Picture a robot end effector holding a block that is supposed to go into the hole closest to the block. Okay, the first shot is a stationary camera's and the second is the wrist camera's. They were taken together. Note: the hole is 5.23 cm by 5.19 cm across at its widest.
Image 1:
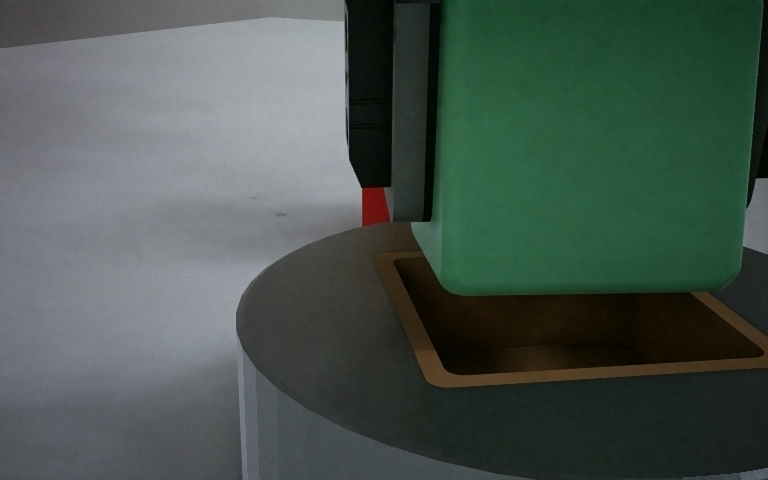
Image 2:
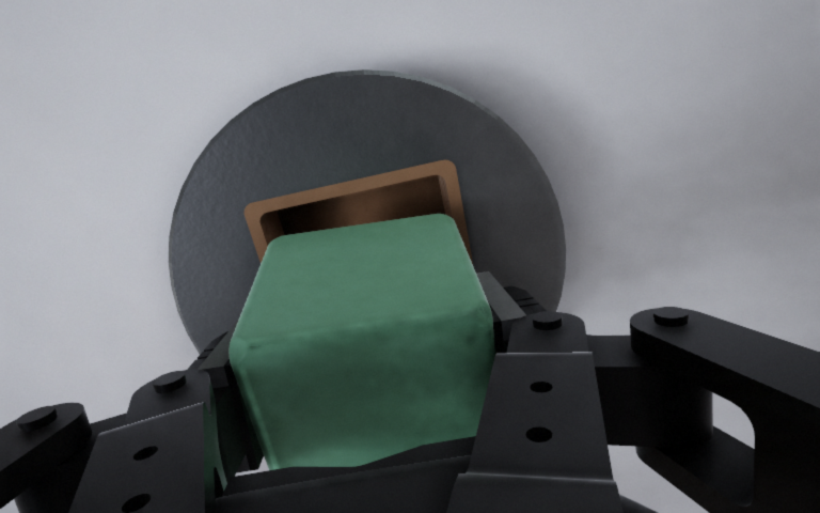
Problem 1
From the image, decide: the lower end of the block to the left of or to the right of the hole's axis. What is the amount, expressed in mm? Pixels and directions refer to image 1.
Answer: 0.9 mm left

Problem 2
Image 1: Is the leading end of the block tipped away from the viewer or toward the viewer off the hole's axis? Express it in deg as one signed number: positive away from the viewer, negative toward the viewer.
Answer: -7

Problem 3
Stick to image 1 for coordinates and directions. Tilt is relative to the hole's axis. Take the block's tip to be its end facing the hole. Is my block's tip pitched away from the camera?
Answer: No.

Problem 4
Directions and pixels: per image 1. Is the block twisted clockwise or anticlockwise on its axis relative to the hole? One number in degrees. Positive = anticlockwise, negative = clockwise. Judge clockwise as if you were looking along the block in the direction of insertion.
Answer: -5

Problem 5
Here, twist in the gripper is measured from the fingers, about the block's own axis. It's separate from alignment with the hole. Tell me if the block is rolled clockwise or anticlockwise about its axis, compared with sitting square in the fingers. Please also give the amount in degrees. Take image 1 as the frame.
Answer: 0°

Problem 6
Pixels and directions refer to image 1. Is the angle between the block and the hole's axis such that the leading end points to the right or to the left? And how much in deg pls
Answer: 2° right

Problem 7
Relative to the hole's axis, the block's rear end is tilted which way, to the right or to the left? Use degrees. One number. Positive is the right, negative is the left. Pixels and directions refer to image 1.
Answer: -2

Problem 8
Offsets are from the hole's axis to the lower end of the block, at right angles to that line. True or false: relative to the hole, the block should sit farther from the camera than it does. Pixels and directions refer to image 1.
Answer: False

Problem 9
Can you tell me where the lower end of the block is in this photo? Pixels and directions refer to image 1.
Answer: [555, 262]

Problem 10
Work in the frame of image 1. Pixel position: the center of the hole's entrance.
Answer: [557, 301]

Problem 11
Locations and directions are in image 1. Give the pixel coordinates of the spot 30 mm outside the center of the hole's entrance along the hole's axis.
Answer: [570, 136]

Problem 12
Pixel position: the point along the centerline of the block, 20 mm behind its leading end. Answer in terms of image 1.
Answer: [559, 151]

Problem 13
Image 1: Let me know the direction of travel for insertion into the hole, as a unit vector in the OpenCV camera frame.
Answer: [-0.01, 0.95, 0.32]

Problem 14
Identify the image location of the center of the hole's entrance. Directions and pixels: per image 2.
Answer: [372, 280]

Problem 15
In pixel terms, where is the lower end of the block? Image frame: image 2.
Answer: [374, 299]

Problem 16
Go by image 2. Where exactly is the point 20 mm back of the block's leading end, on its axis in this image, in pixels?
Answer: [375, 343]

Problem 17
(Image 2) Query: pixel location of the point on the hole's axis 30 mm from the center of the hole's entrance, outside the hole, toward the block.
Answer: [372, 330]

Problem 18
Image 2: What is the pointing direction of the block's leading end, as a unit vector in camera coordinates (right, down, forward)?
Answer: [-0.08, -0.45, 0.89]

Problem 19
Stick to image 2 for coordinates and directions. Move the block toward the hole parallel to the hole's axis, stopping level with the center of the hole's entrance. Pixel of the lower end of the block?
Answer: [374, 290]

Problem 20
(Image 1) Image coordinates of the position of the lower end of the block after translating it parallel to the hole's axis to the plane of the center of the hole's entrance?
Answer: [552, 294]
